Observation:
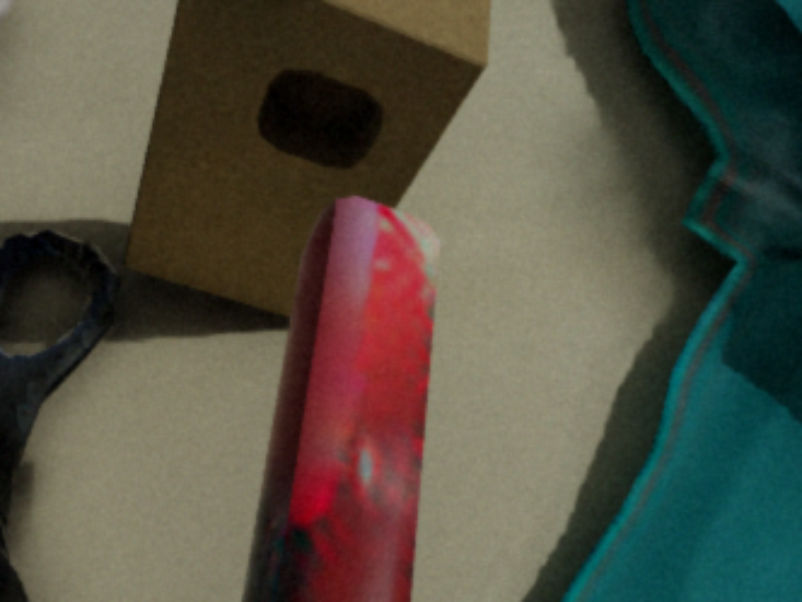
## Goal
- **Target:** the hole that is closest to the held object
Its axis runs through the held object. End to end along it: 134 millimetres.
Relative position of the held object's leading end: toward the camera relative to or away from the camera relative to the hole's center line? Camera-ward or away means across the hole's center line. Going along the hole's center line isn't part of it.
toward
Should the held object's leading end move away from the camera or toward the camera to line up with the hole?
away
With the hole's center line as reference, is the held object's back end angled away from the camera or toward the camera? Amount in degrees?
toward, 0.9°
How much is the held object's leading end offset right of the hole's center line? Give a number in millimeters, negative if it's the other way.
12.6
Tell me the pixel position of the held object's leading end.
(373, 231)
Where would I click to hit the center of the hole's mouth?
(319, 121)
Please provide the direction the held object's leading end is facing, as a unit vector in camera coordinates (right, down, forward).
[0.11, -0.89, 0.44]
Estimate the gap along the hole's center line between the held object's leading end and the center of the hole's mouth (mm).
29.8 mm
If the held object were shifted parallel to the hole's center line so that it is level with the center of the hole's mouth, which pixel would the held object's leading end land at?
(388, 106)
